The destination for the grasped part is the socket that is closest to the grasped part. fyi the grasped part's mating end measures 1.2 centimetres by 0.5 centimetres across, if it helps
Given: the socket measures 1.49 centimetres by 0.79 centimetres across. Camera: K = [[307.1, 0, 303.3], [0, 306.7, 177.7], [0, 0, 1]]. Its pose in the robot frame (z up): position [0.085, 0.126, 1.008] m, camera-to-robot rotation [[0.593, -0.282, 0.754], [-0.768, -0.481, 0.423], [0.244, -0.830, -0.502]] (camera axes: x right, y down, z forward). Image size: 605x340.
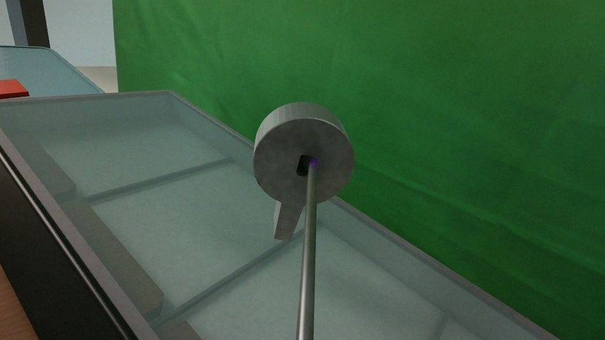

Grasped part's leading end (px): (313, 165)
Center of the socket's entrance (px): (304, 166)
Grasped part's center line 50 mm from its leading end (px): (311, 218)
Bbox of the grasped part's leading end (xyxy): [309, 157, 318, 174]
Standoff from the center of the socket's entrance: 2.2 mm
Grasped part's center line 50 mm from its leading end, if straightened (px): (325, 219)
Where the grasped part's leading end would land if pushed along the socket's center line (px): (313, 164)
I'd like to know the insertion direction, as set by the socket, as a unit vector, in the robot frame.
[0.74, 0.67, 0.00]
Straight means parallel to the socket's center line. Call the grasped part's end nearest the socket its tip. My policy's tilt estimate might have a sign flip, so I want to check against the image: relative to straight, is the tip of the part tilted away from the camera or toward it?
The tip is tilted away from the camera.
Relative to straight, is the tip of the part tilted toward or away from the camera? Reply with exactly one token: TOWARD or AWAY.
AWAY
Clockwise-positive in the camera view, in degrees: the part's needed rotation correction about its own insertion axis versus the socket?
20°
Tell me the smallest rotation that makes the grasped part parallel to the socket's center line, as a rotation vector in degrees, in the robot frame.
[-1, 1, 7]
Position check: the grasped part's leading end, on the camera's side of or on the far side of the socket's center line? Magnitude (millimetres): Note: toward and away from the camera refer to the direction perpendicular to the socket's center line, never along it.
Camera's side, 0.1 mm
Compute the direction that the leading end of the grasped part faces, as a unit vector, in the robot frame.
[0.82, 0.57, 0.01]
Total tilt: 7°
